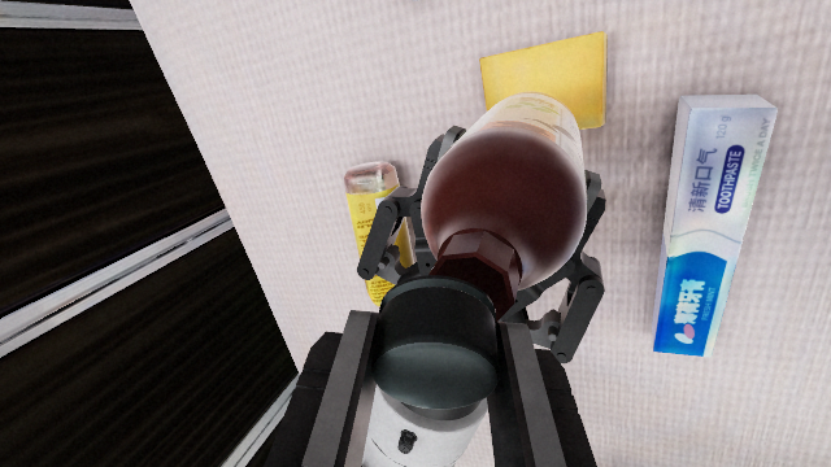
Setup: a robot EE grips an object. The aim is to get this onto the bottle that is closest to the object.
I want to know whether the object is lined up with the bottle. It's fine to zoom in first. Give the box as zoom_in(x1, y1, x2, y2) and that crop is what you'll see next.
zoom_in(300, 180, 560, 440)
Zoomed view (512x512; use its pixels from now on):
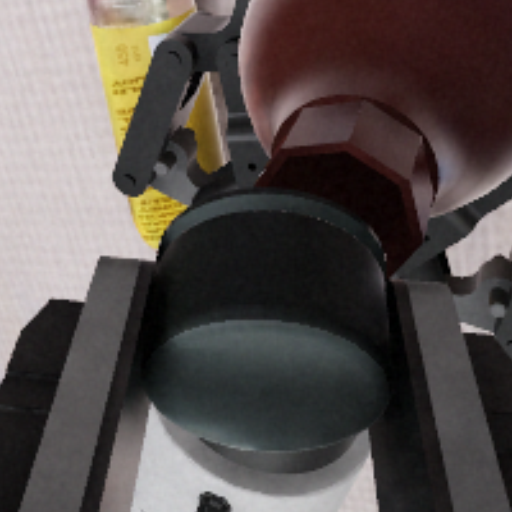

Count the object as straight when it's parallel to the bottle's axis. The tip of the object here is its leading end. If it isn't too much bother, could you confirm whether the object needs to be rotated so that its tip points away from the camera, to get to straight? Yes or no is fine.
Yes

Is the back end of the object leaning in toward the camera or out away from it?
away

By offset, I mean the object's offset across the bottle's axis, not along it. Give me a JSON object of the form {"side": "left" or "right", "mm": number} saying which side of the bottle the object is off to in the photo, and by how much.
{"side": "left", "mm": 5.2}

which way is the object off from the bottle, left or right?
left

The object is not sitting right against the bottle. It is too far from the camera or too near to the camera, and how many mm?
Too far from the camera, by 5.5 mm.

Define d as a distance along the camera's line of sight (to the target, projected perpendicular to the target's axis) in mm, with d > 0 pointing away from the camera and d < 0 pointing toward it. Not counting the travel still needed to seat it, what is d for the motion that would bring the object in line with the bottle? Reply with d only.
-5.5

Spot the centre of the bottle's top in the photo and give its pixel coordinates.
(333, 217)

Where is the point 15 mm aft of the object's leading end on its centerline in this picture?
(265, 372)

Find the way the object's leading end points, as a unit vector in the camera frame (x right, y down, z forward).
[0.08, -0.63, 0.77]

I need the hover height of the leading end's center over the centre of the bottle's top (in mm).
8.0 mm

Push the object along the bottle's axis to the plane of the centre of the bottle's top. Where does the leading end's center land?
(286, 231)

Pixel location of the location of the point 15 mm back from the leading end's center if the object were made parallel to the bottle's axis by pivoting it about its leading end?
(233, 349)
